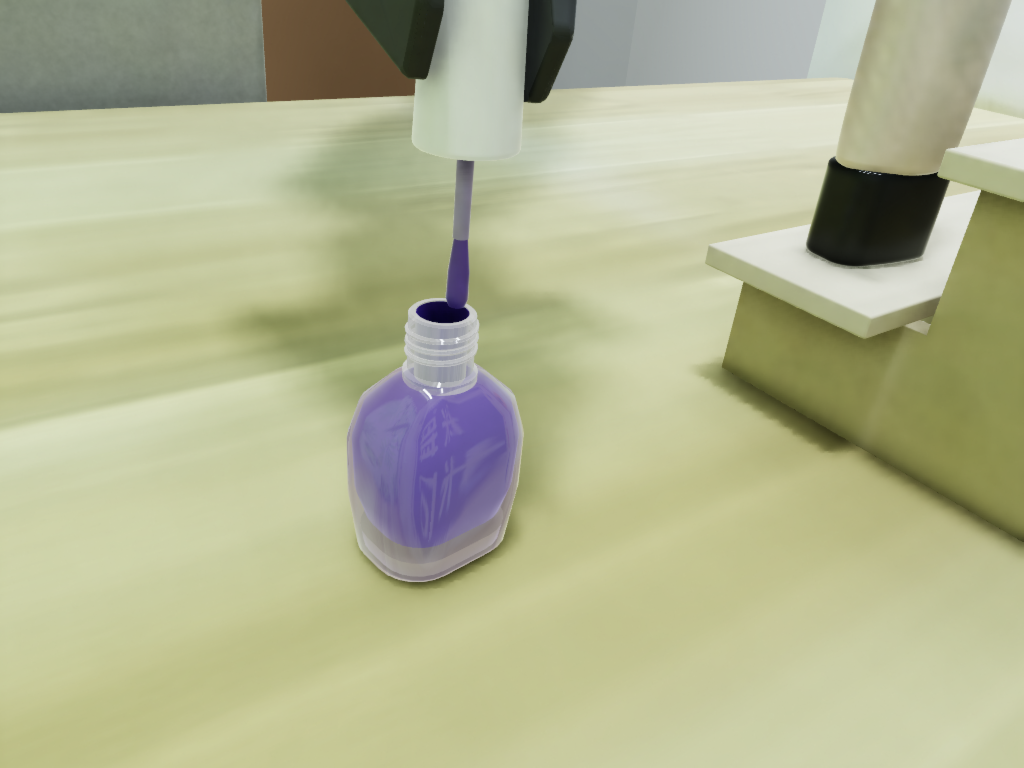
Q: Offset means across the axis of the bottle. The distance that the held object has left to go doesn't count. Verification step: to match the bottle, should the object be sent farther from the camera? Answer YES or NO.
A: NO
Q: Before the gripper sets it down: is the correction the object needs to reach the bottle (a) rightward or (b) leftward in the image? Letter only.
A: b
